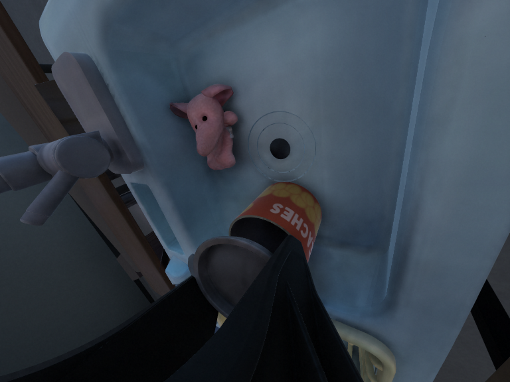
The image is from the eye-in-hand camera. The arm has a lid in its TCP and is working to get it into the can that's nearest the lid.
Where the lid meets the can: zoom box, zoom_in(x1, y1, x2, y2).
zoom_in(180, 170, 350, 340)
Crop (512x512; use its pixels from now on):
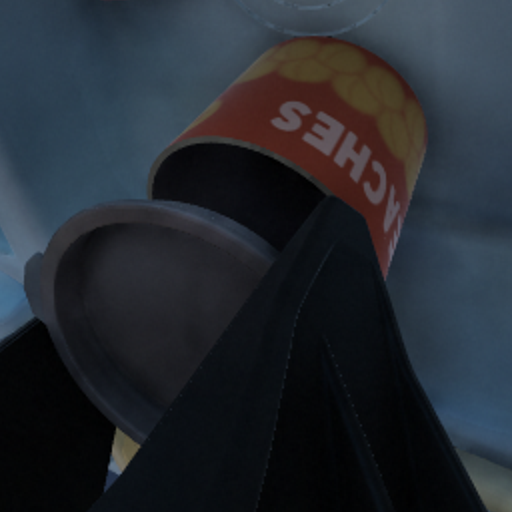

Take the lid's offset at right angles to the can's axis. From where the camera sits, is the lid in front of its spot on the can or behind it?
in front

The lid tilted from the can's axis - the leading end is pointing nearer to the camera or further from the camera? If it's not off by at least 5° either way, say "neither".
further

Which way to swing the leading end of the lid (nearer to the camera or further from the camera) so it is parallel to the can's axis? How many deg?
nearer, 12°

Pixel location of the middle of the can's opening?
(252, 242)

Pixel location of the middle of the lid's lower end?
(196, 323)

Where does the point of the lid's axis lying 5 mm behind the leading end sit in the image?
(185, 342)

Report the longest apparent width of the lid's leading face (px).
293 px

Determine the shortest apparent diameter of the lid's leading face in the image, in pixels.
191 px

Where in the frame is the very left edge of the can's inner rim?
(154, 174)

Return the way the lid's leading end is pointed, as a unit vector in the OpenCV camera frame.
[0.40, -0.32, 0.86]

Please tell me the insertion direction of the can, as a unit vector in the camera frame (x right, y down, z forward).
[0.48, -0.47, 0.74]

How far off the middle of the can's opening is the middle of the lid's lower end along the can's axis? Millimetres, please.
25.8 mm

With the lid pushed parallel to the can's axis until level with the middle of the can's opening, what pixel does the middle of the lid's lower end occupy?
(253, 233)
